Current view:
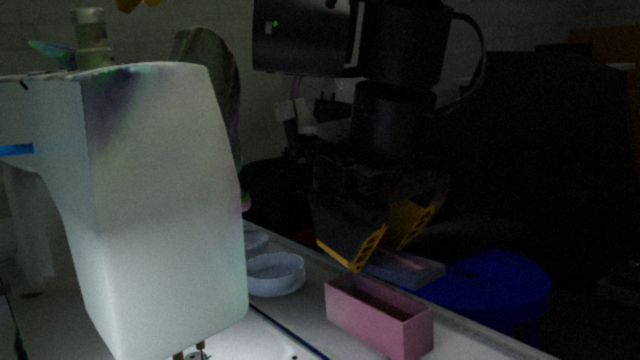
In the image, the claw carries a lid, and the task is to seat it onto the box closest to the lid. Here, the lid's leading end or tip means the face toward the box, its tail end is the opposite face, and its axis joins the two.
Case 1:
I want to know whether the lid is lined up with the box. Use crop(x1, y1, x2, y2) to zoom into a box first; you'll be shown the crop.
crop(290, 140, 510, 360)
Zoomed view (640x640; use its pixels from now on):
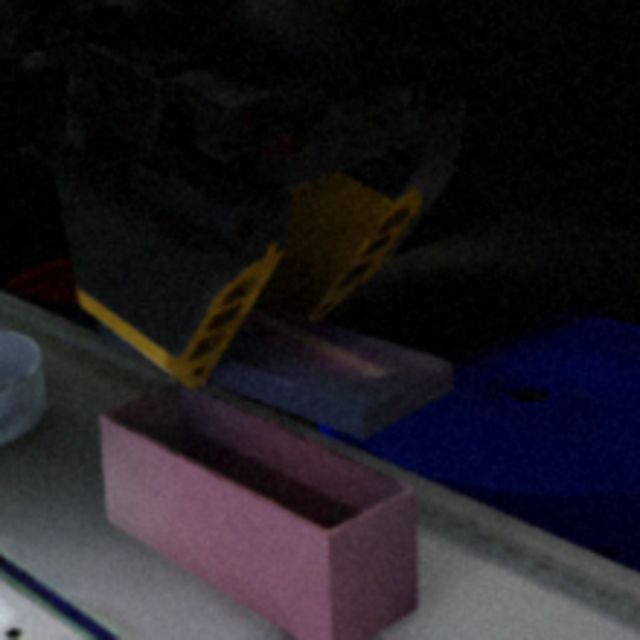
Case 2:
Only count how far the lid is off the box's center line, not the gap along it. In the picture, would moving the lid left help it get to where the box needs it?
Yes
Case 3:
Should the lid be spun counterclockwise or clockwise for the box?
Clockwise
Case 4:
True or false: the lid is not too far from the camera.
False
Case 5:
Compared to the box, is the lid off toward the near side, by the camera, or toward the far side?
Toward the far side, 2.9 mm.
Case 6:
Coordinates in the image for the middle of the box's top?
[246, 449]
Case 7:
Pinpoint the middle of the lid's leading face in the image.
[265, 363]
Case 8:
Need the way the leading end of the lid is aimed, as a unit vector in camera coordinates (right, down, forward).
[0.08, 0.97, 0.24]
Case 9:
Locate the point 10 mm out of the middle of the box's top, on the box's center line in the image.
[245, 416]
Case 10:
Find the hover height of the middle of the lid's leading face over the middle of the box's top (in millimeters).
24.3
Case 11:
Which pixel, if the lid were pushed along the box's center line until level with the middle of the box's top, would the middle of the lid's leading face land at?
[269, 443]
